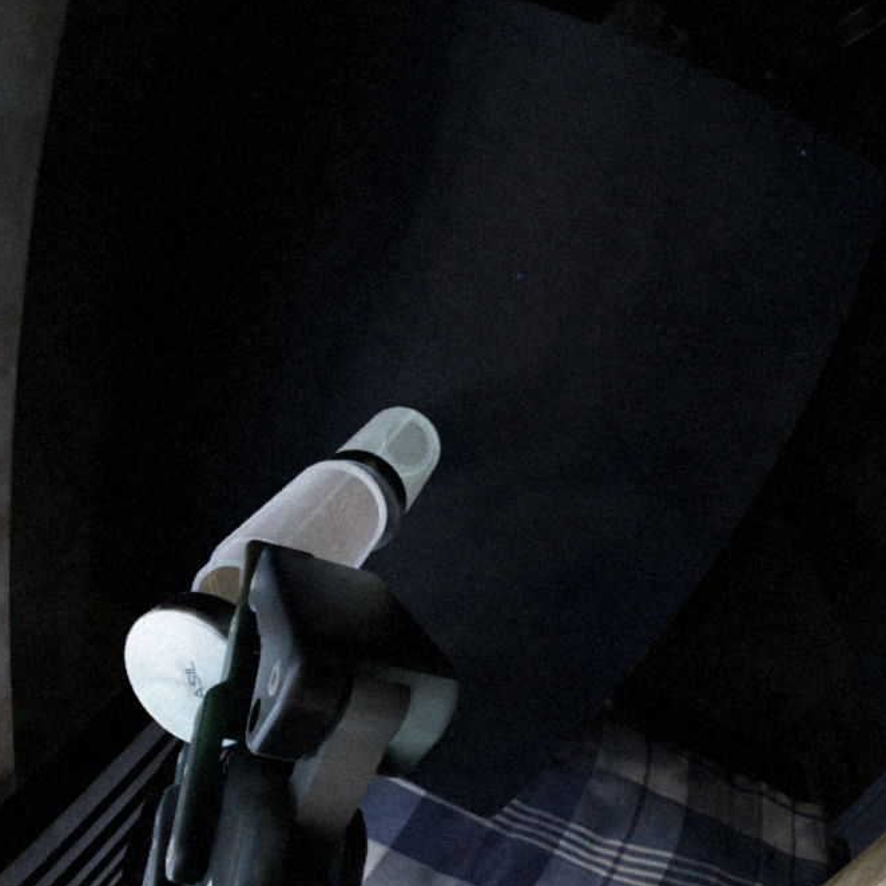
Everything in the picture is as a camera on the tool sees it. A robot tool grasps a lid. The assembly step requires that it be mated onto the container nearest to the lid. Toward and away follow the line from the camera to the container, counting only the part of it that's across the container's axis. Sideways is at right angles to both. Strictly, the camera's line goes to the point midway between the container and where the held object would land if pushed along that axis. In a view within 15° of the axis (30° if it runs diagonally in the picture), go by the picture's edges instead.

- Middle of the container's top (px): [242, 613]
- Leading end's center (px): [213, 660]
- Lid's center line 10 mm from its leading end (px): [194, 677]
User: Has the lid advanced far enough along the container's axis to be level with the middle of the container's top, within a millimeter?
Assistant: No
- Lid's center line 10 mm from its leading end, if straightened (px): [194, 681]
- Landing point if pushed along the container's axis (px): [252, 617]
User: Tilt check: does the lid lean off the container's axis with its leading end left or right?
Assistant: Right
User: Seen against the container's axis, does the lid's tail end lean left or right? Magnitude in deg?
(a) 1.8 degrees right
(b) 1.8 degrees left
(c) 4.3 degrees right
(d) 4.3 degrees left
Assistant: d
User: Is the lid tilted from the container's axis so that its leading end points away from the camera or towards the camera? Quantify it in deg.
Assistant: Away, 5.3 degrees
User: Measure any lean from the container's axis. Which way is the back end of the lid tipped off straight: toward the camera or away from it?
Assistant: The back end is tipped toward the camera.
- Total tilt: 6.8 degrees
